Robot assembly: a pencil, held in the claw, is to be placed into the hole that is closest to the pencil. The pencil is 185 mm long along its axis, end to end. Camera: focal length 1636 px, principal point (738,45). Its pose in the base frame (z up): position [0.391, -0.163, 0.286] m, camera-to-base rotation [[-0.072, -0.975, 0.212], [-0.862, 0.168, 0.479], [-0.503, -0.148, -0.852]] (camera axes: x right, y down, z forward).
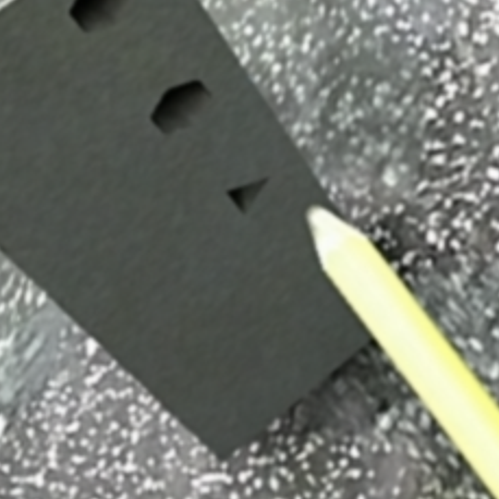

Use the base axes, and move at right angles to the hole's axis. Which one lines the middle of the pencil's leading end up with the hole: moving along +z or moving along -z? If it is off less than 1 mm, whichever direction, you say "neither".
+z
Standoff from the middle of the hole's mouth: 30 mm
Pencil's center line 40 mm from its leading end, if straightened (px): (472,385)
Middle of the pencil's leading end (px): (312,209)
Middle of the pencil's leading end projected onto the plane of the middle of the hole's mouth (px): (209,96)
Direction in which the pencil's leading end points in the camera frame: [-0.62, -0.59, 0.52]
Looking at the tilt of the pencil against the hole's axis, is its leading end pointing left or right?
Right
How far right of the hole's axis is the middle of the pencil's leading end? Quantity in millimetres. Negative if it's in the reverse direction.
+4
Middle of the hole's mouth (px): (181,107)
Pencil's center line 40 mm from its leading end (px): (455,397)
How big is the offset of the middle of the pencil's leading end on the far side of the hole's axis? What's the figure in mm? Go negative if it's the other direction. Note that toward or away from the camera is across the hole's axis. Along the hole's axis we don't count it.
+2
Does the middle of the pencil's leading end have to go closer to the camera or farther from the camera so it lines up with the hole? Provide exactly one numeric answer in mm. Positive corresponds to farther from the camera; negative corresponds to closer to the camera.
-2
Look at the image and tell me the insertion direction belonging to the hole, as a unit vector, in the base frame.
[0.69, 0.73, 0.00]
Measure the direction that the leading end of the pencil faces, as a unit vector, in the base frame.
[0.73, 0.69, -0.04]
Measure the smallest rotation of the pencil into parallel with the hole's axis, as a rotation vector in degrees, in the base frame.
[2, -2, 3]
